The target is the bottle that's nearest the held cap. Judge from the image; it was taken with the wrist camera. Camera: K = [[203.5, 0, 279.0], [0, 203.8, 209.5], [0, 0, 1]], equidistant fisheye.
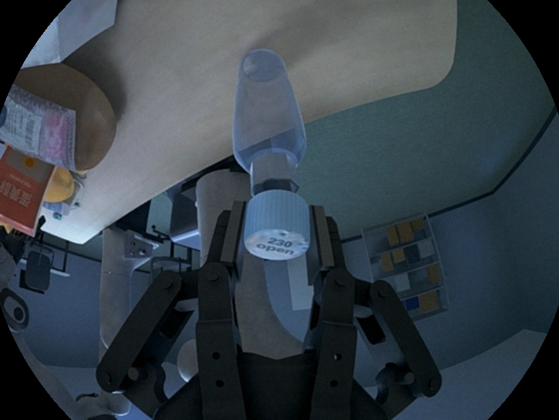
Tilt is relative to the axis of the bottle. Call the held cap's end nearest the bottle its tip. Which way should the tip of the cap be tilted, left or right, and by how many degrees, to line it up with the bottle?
Left, 7 degrees
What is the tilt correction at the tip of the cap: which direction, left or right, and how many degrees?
Left, 7°
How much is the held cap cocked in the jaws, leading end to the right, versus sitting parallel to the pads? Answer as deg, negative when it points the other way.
0
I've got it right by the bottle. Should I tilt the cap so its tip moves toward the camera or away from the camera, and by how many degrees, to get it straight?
Tip toward the camera, 14°
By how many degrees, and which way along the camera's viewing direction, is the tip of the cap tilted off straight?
14° away from the camera
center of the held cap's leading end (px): (277, 210)
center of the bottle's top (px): (275, 191)
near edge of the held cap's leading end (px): (276, 188)
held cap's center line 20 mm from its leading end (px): (276, 242)
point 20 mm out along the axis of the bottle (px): (278, 223)
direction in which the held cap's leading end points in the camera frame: [0.02, -0.78, 0.63]
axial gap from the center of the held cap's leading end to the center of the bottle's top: 12.7 mm
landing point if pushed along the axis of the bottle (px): (275, 190)
